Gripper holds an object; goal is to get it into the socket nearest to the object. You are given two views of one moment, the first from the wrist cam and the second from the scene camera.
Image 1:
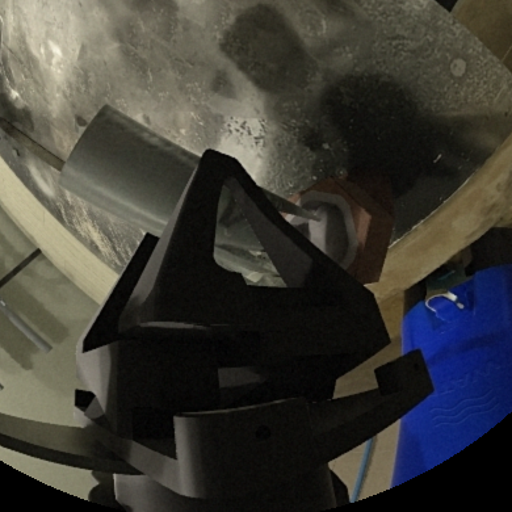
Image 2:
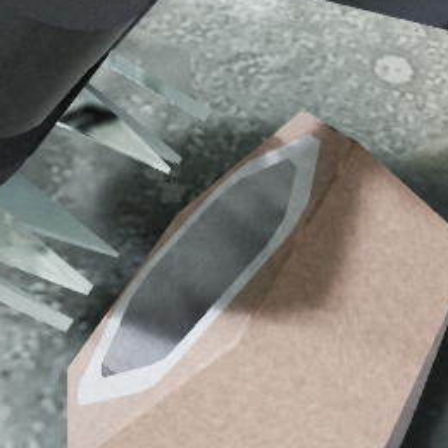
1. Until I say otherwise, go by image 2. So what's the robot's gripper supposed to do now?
Swing the object's rear end 9° toward the top of the picture and 12° nearer to the camera, pivoting on its leading end. Shift the object 4 mm further from the camera. Then push it straight in.
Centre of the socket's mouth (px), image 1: [314, 238]
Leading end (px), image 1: [297, 246]
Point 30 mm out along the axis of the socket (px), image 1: [272, 234]
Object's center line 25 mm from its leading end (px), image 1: [256, 231]
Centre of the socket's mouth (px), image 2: [199, 263]
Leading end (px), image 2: [143, 222]
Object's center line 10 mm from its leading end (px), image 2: [80, 187]
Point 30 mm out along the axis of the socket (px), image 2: [39, 140]
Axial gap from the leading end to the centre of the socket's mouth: 12 mm
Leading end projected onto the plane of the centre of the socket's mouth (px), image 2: [205, 269]
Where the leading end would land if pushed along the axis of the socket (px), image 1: [313, 247]
